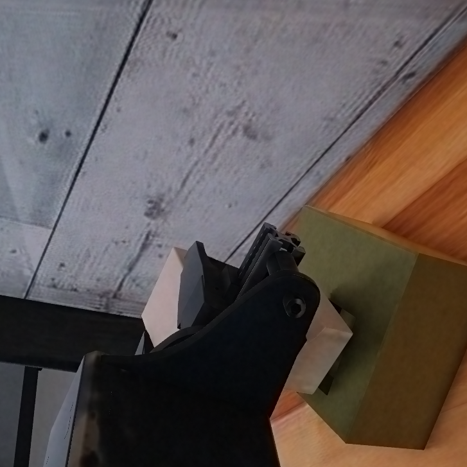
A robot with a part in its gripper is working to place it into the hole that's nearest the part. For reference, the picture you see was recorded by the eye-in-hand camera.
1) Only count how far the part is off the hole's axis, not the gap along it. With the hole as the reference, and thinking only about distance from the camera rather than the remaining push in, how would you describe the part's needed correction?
Further from the camera

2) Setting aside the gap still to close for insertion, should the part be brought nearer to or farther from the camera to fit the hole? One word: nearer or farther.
farther

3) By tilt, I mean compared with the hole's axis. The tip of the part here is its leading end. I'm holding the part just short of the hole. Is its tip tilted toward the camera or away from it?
Away from the camera.

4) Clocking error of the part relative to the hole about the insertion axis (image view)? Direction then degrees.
CW 16 deg

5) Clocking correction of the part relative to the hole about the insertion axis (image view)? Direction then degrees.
CCW 16 deg

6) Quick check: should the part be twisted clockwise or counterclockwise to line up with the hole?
counterclockwise
